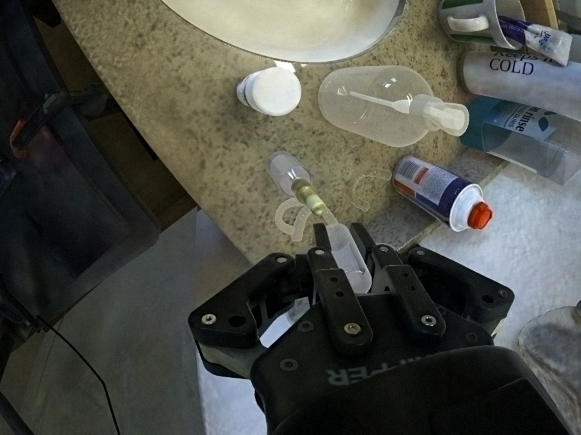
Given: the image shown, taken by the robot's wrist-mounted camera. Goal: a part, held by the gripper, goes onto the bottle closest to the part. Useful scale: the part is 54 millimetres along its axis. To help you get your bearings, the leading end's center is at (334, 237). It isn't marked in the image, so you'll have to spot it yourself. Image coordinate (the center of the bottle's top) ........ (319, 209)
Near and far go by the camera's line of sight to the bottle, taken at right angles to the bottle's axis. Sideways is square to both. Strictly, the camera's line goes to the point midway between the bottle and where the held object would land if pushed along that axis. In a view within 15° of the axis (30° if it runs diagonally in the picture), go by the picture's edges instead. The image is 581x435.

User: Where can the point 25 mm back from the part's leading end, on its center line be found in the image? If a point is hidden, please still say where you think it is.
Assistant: (342, 255)
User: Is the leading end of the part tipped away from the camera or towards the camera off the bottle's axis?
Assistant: Away
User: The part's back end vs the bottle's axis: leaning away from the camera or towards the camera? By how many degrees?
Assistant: Towards, 14.4 degrees
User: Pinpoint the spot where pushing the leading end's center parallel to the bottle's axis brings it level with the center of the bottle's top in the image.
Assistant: (316, 214)
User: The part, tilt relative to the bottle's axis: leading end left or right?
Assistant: Right
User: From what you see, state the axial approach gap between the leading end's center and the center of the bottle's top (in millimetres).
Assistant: 34.4 mm
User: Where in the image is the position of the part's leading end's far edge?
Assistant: (343, 248)
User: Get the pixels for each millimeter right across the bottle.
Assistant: 1.3
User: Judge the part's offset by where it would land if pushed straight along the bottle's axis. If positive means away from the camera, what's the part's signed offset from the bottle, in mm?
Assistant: +1.9 mm
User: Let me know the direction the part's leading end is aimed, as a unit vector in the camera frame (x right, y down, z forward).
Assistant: [-0.02, -0.37, 0.93]
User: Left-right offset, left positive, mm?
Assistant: 4.3 mm
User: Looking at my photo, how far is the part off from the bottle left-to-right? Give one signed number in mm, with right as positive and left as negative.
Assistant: -4.3 mm
